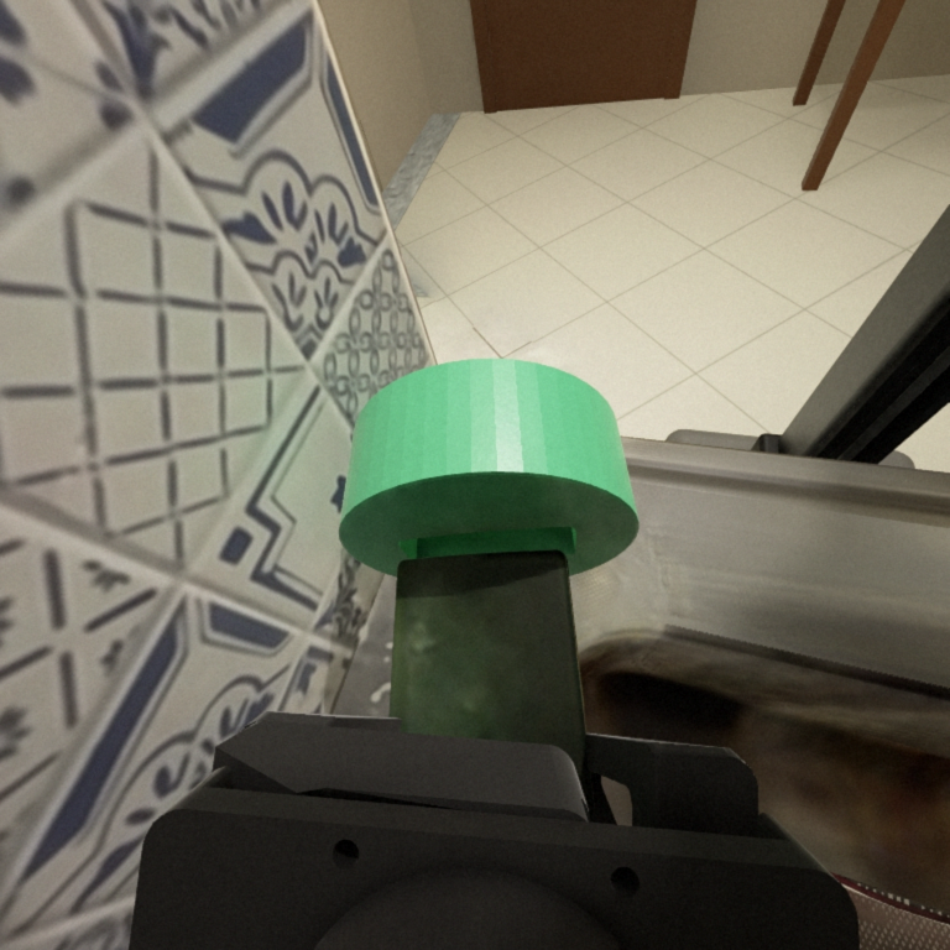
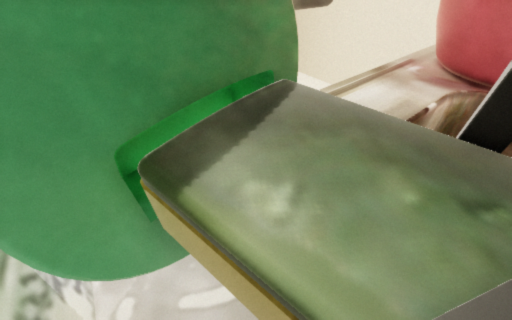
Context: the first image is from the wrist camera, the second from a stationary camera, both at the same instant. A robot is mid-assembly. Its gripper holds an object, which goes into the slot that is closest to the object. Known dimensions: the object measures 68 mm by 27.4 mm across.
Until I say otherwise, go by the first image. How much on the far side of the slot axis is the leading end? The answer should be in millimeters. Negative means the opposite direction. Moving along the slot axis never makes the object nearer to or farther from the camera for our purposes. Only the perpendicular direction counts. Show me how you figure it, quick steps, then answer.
The first image: leading end at (482, 559), slot at (488, 546)
The second image: leading end at (229, 135), slot at (221, 132)
Let g be the gap along the axis, d the offset away from the first image's camera, and s the offset to the right in the first image
s ≈ -2.5 mm
In the first image it looks 5.2 mm out along the axis: 0.93 g + 0.36 d = 5.2
In the second image it looks -0.2 mm across the axis (down is positive): 0.8 d - 0.6 s = -0.2
Solving: g = 6.4 mm, d = -2.1 mm
=> -2.1
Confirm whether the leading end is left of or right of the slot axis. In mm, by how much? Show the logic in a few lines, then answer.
Leading end at (482, 559), slot at (488, 546)
Gap along the axis ≈ 6.4 mm
Pushed straight in, it lands at (482, 545)
Its miss has a component of 5.8 px left
Scale that way ≈ 2.36 px/mm
Offset = 5.8 / 2.36 = 2.5 mm
=> left, 2.5 mm
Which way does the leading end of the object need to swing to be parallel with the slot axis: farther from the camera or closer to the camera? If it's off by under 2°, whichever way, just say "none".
farther
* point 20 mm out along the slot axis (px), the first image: (489, 593)
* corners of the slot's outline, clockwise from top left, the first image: (392, 539), (576, 523), (575, 553), (415, 565)
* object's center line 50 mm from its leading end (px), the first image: (486, 694)
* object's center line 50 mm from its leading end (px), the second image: (369, 212)
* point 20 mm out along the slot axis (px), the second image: (263, 151)
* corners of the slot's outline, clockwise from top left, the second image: (102, 146), (275, 62), (272, 126), (151, 222)
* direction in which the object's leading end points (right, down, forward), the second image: [-0.79, -0.45, 0.41]
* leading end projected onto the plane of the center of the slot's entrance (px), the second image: (216, 129)
